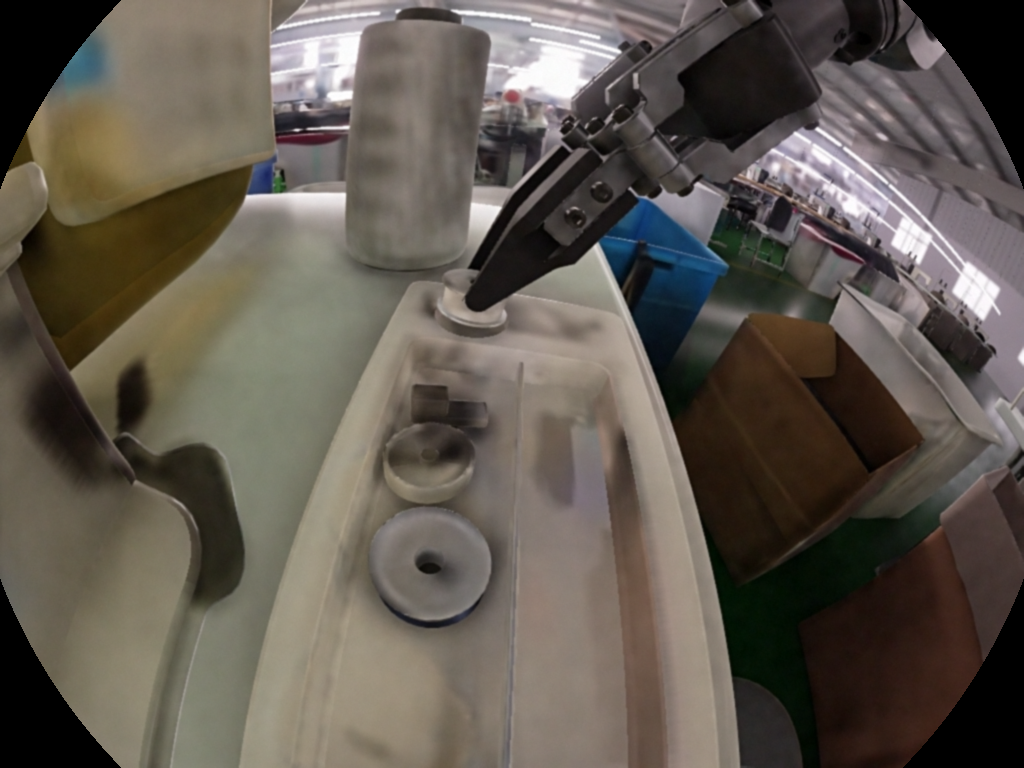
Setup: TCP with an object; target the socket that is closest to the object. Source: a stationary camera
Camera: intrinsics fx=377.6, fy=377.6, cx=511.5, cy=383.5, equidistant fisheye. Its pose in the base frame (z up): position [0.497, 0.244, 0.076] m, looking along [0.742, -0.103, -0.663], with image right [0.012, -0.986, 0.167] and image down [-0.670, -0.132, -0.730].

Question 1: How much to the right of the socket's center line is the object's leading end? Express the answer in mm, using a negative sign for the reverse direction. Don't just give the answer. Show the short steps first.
Lower end at [471, 309], socket at [471, 316]
Gap along the axis ≈ 3.6 mm
Pushed straight in, it lands at [470, 318]
Its miss has a component of 0.9 px to the left
Scale that way ≈ 2.72 px/mm
Offset = 0.9 / 2.72 = 0.3 mm
Final answer: -0.3
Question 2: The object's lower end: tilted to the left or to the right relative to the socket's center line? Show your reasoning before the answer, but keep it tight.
Lower end at [471, 309]
10 mm back along its center line: [478, 284]
If it were straight, that would be at [474, 285]
The difference has a component of 3.0 px to the right
At about 2.88 px/mm, that's 3.0 / 2.88 = 1.0 mm
Its rear end leans asin(1.0 / 10) = 6° that way, so its lower end points to the left
Final answer: left
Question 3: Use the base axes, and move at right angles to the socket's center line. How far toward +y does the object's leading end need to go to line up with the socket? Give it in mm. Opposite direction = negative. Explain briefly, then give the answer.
Move to the right ≈ 0.3 mm, along [0.03, -1.00, 0.00]
Move away from the viewer ≈ 1.6 mm, along [1.00, 0.03, 0.00]
y: 0.3 × -1.0 + 1.6 × 0.03 = -0.3 mm
Final answer: -0.3
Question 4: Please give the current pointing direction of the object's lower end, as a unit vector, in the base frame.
[-0.10, 0.10, -0.99]
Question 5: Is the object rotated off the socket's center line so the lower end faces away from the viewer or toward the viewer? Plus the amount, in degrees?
6 deg toward
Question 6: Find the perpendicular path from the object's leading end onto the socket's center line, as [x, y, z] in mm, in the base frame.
[1.6, -0.3, 0.0]
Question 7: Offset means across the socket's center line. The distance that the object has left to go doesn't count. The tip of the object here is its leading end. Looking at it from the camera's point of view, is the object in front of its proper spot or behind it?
front
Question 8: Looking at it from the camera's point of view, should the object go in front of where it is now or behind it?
behind
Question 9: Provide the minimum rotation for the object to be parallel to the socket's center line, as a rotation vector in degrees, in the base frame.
[-6, -6, 0]
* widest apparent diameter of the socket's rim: 75 px
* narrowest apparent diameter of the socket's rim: 40 px
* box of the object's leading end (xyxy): [437, 294, 505, 328]
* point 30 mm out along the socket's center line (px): [482, 240]
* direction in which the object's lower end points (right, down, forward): [-0.27, 0.78, 0.57]
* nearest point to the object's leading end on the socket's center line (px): [473, 307]
